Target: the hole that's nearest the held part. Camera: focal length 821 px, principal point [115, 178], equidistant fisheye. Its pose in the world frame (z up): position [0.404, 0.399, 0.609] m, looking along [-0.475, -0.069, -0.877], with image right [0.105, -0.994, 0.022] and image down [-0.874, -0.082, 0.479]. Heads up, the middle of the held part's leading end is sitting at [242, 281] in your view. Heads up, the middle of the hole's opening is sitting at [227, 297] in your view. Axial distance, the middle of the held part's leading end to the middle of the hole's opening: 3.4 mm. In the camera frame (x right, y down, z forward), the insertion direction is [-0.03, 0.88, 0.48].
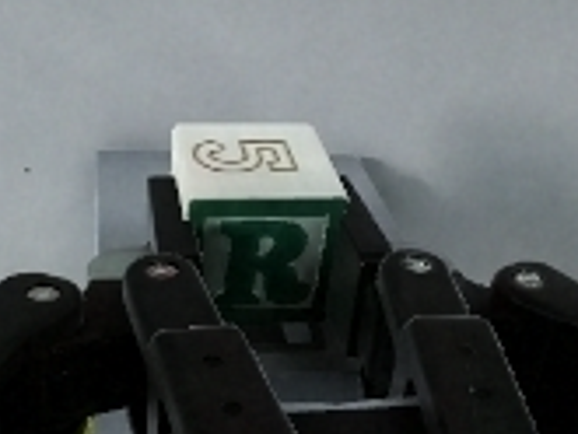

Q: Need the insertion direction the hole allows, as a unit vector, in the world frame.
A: [-1.00, -0.08, 0.00]

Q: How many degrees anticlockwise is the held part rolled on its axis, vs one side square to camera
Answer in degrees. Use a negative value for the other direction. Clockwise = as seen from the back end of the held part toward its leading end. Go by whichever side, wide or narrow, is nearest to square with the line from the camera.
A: 12

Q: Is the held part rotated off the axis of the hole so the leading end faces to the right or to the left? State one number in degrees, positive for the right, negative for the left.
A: 1

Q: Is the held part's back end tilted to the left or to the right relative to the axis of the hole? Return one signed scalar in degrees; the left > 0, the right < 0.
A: 1

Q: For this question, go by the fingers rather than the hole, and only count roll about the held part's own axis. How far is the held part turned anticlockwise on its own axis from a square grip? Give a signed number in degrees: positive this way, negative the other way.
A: 0

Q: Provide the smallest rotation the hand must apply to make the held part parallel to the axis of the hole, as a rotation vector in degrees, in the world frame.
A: [0, 1, -2]

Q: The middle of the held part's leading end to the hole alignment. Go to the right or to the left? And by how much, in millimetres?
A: left, 2.8 mm

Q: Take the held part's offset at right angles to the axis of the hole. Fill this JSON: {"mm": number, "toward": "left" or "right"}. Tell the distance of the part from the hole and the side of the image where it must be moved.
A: {"mm": 2.8, "toward": "left"}

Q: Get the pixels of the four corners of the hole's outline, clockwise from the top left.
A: [151, 256], [284, 257], [312, 342], [159, 343]

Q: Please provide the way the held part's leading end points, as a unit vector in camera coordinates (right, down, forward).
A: [0.00, 0.87, 0.50]

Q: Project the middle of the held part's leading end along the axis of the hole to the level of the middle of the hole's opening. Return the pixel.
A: [241, 294]
